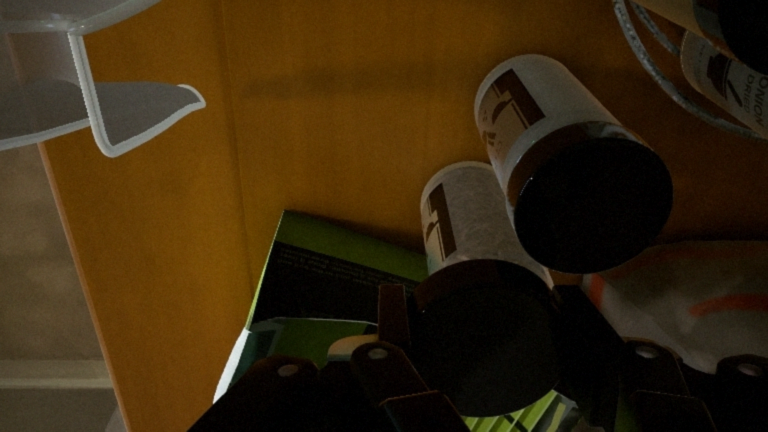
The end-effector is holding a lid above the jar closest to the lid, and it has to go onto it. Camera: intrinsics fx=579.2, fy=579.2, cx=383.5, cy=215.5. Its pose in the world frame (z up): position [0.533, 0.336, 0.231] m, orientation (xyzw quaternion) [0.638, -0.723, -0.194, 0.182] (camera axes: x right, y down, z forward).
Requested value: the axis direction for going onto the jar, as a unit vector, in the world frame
[0.00, 0.00, -1.00]

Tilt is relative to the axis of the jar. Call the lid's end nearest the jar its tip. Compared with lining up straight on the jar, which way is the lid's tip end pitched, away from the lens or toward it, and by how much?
Away from the lens, 4°

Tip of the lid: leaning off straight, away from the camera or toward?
Away

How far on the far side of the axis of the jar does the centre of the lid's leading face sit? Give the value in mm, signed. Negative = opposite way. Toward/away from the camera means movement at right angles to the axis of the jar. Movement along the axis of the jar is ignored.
-21.4

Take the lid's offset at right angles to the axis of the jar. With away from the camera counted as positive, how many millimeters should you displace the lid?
21.4 mm

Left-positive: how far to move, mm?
-6.5 mm

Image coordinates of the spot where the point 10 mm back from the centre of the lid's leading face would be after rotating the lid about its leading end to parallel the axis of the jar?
(485, 351)

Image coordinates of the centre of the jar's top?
(494, 303)

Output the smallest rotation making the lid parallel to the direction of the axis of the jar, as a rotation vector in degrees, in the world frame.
[1, -4, 0]

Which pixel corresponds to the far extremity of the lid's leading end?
(495, 385)

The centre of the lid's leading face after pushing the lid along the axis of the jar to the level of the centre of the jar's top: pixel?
(463, 260)

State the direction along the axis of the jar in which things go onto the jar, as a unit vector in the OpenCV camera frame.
[-0.01, -0.51, 0.86]

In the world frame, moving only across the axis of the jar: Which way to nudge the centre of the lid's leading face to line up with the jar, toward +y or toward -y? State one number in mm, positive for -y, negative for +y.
+9.8

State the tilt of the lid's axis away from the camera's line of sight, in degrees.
38 degrees

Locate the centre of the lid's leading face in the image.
(479, 326)

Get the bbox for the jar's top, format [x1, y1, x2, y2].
[435, 255, 555, 347]
